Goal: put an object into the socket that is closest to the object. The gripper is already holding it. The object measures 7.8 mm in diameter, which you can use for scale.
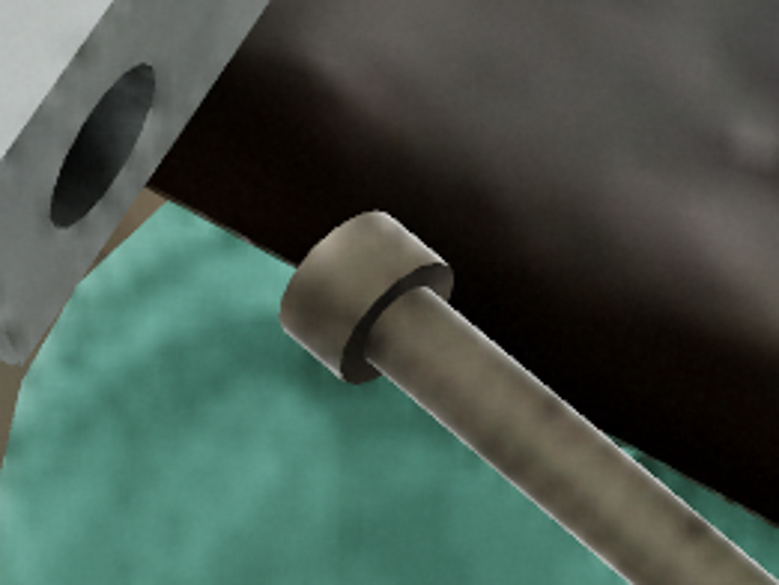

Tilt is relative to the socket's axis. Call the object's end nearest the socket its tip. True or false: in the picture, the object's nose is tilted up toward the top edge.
True
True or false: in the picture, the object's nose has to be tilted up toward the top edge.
False
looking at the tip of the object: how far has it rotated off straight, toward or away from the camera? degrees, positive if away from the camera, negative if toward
+14°
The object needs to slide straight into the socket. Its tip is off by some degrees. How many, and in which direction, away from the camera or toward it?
14 degrees, away from the camera.
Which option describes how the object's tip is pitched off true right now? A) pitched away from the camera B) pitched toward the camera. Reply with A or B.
A
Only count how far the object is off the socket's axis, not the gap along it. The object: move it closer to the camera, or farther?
Closer
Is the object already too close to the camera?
No
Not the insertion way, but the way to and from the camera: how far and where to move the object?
9.1 mm closer to the camera
